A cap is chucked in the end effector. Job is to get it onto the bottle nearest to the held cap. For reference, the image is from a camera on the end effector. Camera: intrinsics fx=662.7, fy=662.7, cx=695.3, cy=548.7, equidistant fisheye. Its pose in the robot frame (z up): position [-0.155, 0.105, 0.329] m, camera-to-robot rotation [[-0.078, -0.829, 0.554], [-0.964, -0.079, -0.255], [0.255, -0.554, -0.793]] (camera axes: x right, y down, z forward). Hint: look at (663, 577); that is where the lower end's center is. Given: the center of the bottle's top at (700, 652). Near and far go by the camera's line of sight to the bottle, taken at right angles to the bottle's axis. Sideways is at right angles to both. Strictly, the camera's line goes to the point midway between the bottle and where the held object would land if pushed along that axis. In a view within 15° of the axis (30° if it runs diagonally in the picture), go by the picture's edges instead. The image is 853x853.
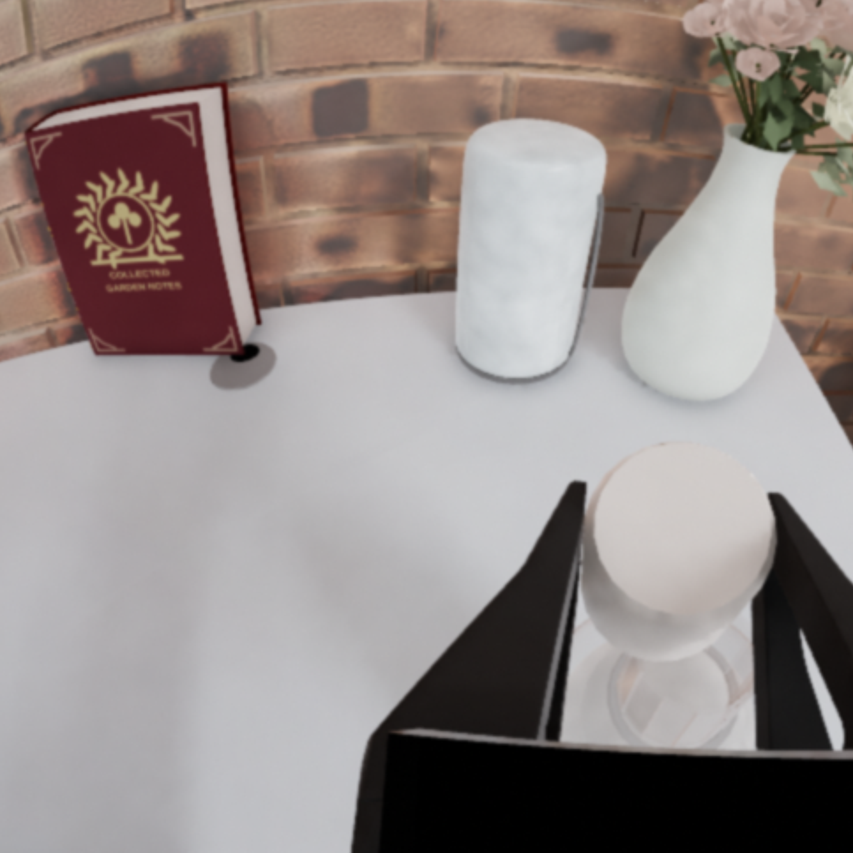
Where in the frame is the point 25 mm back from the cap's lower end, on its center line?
(680, 534)
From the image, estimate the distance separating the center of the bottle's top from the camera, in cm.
15.7 cm
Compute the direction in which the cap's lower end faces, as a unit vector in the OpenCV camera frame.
[-0.17, 0.35, 0.92]
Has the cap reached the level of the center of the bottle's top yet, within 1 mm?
No
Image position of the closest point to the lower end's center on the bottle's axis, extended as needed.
(720, 620)
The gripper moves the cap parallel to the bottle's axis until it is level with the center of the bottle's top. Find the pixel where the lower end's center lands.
(648, 612)
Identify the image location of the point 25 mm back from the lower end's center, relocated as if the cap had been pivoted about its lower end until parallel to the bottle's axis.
(691, 508)
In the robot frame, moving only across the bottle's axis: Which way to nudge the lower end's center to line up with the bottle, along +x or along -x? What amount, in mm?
-x, 10 mm
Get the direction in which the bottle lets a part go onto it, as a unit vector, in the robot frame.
[0.00, 0.00, -1.00]
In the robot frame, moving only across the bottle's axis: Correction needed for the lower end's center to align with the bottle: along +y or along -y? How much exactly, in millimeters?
-y, 12 mm
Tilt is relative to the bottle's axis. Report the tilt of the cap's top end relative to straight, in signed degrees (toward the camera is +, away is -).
+14°
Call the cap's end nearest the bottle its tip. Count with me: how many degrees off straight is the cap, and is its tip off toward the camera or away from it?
14 degrees, away from the camera.
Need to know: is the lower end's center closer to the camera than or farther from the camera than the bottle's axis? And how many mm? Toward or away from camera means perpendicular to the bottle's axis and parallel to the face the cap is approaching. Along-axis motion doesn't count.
Farther, 3 mm
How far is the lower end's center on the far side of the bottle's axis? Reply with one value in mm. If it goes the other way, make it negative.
3
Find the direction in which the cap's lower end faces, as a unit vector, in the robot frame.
[0.23, -0.10, -0.97]
